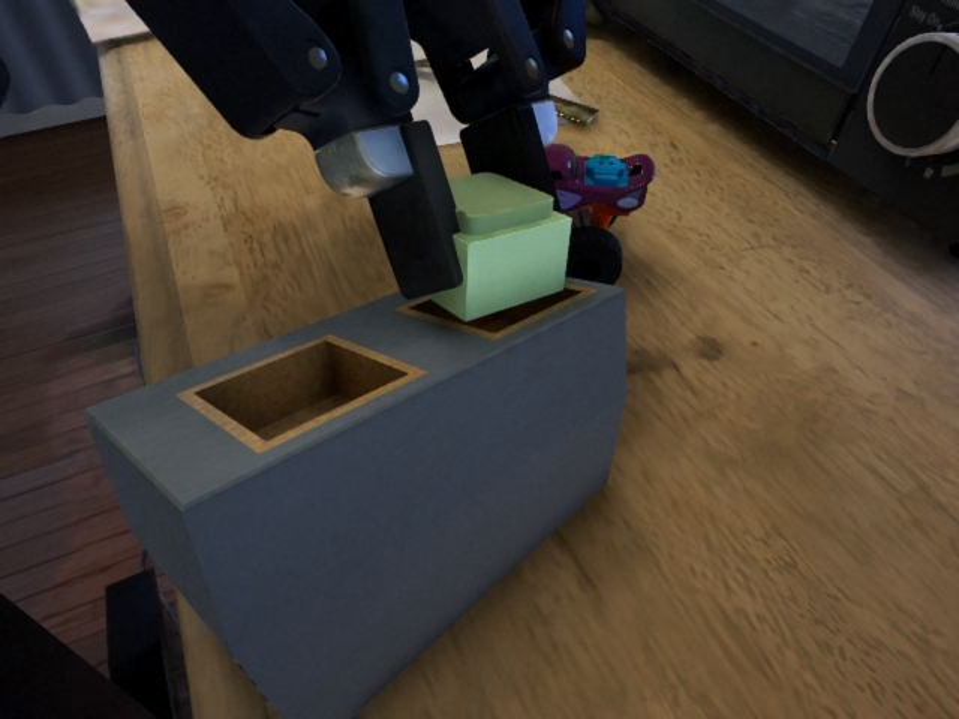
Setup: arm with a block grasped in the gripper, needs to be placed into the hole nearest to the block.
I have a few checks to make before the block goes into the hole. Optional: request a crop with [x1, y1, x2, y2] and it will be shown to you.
[290, 90, 610, 410]
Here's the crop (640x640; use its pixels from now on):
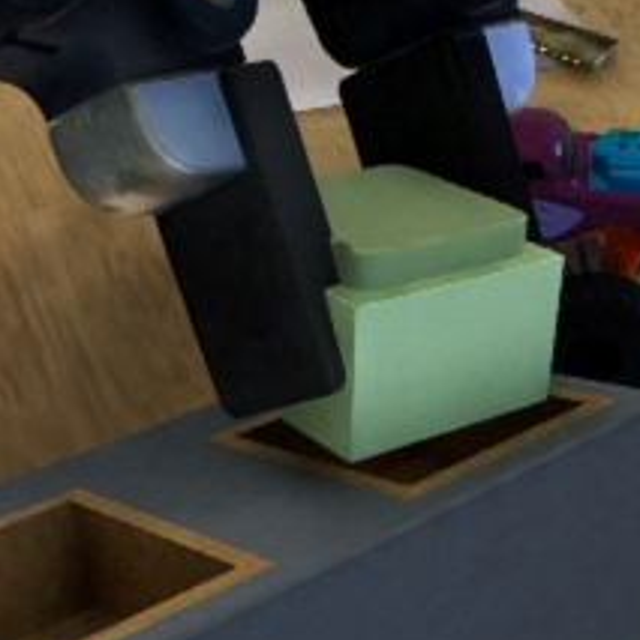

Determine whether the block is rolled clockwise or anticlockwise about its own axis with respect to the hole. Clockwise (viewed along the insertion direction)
Clockwise

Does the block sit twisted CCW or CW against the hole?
It sits twisted 6° CW.

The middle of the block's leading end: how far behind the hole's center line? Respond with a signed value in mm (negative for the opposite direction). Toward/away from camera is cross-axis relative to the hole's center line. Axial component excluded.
+2.6

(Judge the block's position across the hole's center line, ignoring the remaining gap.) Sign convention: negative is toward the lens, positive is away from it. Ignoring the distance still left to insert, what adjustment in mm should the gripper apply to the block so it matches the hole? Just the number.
-2.6

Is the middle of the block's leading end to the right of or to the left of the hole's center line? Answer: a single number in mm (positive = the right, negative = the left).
-4.0

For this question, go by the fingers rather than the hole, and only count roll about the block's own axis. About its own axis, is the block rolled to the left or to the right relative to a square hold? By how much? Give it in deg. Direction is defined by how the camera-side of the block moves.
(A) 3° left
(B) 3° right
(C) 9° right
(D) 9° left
D

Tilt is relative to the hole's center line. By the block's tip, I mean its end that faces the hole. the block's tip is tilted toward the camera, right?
no

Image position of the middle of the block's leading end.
[374, 384]

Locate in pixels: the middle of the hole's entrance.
[409, 419]

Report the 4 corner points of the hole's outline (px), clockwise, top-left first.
[233, 435], [409, 366], [587, 402], [408, 486]

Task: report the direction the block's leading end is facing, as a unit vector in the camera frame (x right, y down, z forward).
[-0.05, 0.86, 0.52]

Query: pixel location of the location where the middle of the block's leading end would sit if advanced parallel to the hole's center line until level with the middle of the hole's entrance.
[377, 415]

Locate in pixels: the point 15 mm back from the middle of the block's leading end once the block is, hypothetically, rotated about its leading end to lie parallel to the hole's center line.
[361, 270]

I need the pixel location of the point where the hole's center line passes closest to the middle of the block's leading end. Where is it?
[405, 387]
